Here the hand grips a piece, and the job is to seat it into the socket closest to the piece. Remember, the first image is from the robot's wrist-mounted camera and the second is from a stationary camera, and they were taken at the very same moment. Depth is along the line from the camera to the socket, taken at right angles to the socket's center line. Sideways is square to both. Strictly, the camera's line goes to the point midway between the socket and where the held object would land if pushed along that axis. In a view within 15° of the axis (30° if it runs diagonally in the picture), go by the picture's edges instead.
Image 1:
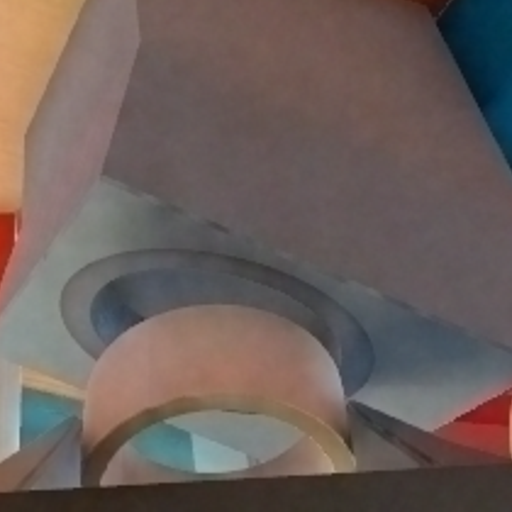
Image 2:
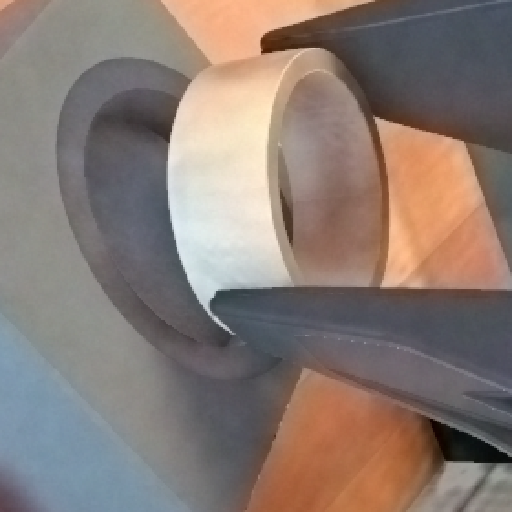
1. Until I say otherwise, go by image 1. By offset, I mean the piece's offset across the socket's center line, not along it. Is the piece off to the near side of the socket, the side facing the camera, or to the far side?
near
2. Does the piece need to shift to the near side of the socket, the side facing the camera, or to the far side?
far
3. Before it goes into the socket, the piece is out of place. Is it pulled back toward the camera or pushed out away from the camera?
Pulled back
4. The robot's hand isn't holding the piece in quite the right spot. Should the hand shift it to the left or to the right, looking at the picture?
It should shift it to the left.
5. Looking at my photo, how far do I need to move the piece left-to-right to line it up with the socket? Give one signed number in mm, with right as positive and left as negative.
-1.6 mm
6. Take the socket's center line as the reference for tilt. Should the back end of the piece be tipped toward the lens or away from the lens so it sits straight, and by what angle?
Away from the lens, 17°
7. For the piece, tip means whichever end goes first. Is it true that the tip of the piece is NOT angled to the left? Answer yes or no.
no
